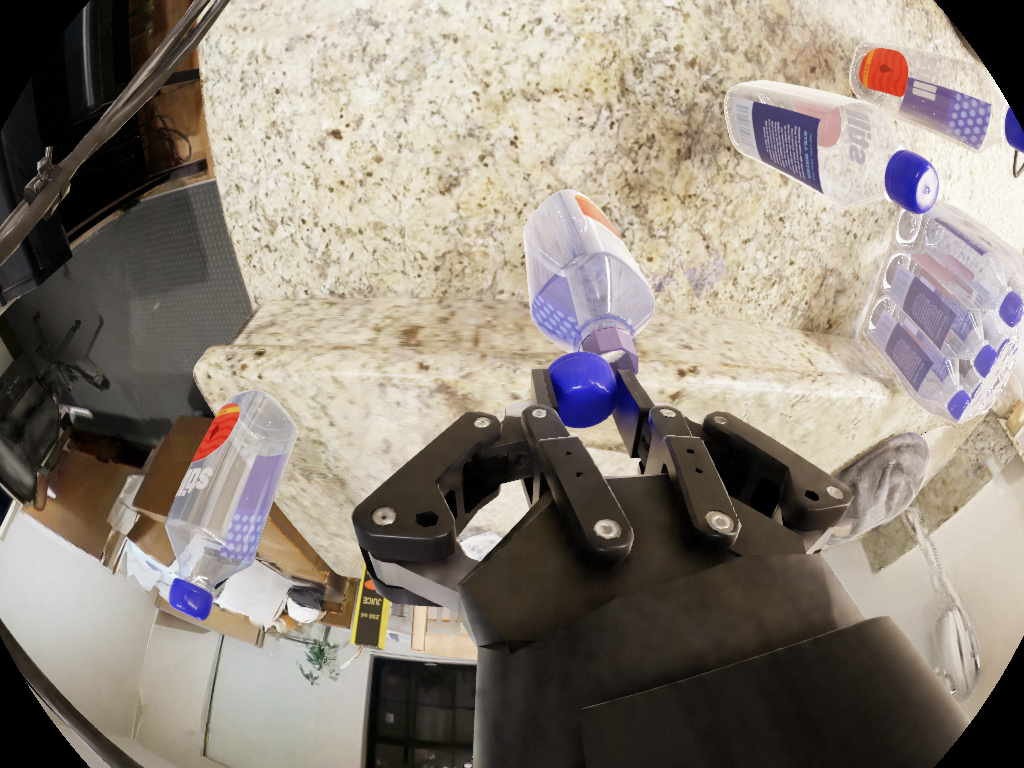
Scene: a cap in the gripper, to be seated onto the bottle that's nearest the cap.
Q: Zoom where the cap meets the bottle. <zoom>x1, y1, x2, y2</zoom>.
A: <zoom>480, 290, 690, 500</zoom>
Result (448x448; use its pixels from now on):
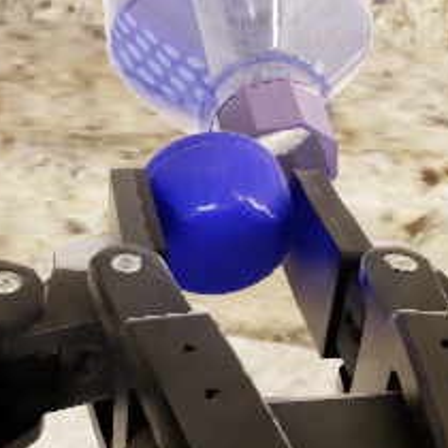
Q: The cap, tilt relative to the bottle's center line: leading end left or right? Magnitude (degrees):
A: 0°
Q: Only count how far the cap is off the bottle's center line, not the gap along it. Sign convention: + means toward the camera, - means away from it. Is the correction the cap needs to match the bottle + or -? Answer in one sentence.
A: The correction is -.
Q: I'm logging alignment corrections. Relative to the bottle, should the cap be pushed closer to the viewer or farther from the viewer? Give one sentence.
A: It should be pushed farther from the viewer.
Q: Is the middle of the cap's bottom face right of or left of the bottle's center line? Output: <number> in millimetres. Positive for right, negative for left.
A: -16.7
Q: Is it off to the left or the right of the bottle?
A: left
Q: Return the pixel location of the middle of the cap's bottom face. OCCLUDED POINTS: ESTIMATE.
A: (208, 184)
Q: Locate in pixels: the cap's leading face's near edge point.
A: (192, 130)
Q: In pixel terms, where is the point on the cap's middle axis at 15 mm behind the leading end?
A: (218, 235)
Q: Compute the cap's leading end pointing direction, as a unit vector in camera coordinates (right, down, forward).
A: [-0.01, -0.69, 0.72]
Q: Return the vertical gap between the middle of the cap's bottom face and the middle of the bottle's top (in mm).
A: 4.9
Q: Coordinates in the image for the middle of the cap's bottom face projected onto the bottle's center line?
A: (288, 184)
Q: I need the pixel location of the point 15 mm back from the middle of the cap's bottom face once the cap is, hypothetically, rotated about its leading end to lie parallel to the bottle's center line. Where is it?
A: (218, 235)
